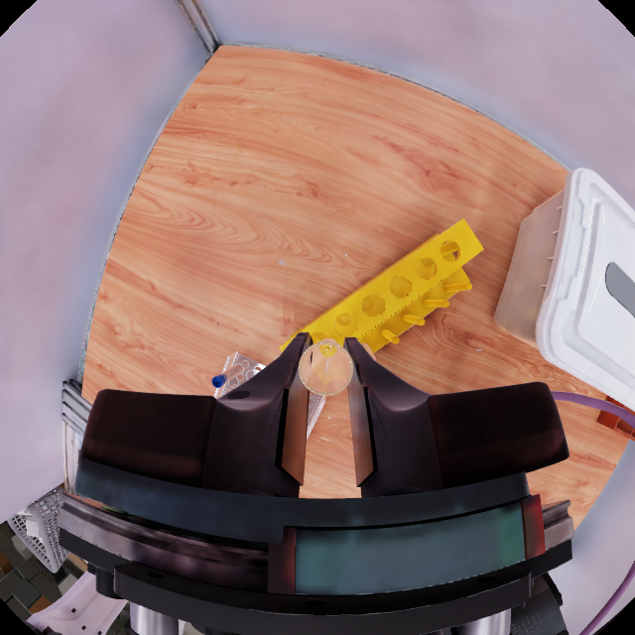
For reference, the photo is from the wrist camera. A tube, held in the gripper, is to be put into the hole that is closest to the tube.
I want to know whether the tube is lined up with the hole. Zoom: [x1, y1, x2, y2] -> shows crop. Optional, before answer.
[280, 300, 380, 400]
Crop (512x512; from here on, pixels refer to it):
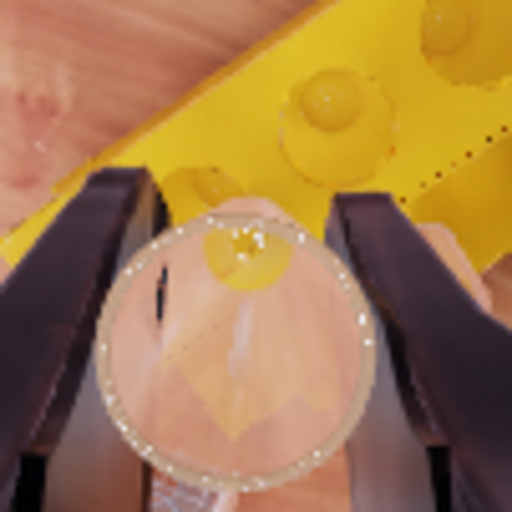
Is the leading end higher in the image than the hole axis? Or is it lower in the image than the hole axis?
lower
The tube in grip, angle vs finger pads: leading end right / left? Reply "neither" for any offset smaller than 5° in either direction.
neither
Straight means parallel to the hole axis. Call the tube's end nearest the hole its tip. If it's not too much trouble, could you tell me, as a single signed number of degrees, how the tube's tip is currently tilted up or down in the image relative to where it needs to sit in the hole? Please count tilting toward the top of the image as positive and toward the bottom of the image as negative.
-7°
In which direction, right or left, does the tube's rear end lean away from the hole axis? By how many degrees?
right, 2°
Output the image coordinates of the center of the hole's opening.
[197, 225]
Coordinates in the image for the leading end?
[248, 244]
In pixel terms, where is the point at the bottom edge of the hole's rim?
[197, 282]
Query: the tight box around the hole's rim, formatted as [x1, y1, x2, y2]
[139, 167, 256, 282]
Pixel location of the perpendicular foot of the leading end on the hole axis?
[196, 228]
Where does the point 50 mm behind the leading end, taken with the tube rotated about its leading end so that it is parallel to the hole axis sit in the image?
[236, 297]
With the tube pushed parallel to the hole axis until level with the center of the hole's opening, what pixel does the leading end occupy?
[249, 240]
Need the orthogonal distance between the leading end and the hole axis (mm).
10 mm
